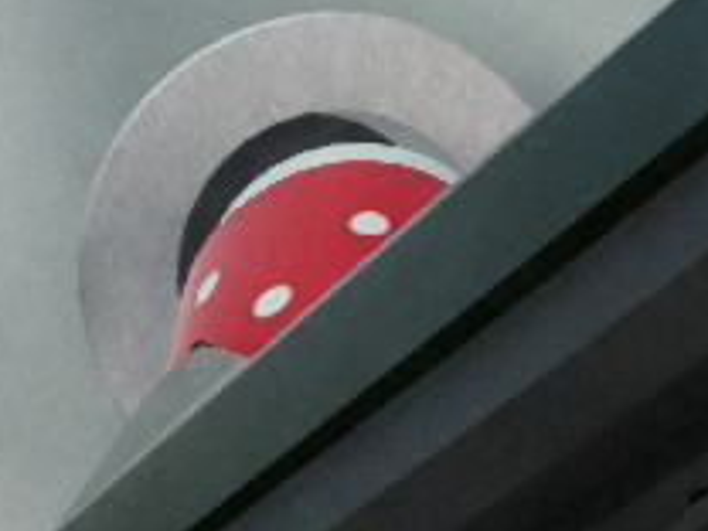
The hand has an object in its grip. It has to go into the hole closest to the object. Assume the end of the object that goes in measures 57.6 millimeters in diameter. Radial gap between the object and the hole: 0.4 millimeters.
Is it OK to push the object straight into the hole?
Not yet. Tilt the object's tail end 9° right and 25° up in the image, pivoting on its leading end. Move the object 1 mm left. Then push it straight in.
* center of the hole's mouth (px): (340, 273)
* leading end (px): (359, 282)
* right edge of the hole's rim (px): (498, 269)
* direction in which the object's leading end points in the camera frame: [-0.04, -0.51, 0.86]
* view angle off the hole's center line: 11°
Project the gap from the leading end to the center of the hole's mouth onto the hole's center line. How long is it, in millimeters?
Hard to tell when looking along the axis: probably 3 to 27 mm. A look from the side would help.
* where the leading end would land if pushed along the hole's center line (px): (346, 273)
